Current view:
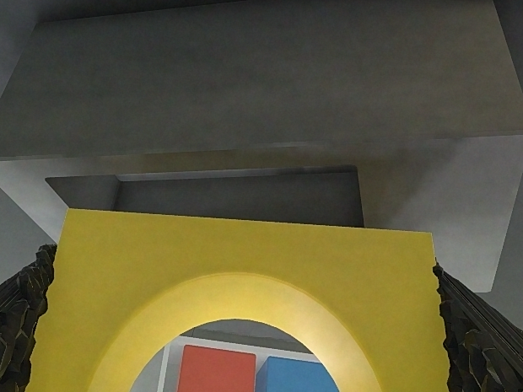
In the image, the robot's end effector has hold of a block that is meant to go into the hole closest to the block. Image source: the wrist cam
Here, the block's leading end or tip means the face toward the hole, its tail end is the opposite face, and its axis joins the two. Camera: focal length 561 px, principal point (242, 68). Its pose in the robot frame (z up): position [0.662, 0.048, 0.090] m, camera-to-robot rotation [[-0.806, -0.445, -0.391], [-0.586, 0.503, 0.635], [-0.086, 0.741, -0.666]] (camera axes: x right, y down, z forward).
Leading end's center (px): (246, 249)
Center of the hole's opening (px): (210, 211)
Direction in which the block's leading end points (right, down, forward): [0.06, -0.80, 0.60]
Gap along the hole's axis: 9.5 mm
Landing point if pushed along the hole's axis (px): (250, 200)
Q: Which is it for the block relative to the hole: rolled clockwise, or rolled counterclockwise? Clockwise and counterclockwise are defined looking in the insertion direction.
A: Clockwise
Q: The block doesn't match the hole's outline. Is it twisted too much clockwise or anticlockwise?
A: clockwise
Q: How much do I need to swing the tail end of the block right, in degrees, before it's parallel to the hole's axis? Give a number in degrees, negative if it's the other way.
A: -2
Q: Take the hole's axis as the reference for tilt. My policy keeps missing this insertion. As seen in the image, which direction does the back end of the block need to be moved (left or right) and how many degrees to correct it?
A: Left, 2 degrees
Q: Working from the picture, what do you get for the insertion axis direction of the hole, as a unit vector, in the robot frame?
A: [0.00, 0.00, -1.00]
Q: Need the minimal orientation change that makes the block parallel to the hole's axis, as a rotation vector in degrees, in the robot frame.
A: [3, 4, 0]
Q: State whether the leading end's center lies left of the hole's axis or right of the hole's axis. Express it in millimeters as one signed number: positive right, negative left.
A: 7.5
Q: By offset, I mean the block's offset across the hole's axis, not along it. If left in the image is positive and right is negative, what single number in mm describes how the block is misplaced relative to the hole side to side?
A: -7.5 mm
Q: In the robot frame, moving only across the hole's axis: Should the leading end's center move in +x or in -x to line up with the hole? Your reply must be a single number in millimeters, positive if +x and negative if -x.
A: 3.2
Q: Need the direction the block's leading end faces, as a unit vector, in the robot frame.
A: [0.07, -0.06, -1.00]
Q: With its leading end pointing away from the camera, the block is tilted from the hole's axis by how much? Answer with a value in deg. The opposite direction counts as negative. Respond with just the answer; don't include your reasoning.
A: -5
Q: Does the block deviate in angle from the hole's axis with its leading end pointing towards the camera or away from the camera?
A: Towards
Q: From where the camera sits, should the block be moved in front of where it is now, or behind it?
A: behind
